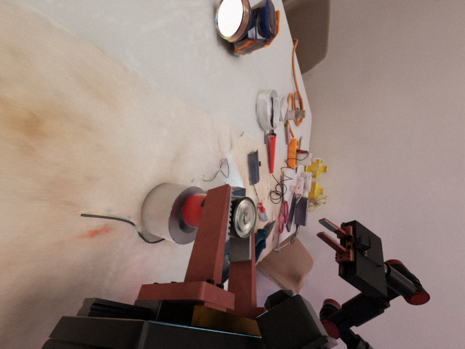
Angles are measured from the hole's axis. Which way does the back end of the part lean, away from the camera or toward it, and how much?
Toward the camera, 10 degrees.

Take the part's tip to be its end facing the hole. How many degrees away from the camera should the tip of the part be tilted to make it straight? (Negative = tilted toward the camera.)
-10°

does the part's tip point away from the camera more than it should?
yes

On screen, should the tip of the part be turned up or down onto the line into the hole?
up

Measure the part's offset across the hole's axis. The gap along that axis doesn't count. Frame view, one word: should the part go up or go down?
down

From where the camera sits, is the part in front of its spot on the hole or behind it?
in front

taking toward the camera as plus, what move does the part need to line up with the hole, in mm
-2.4 mm

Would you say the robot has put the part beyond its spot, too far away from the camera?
No
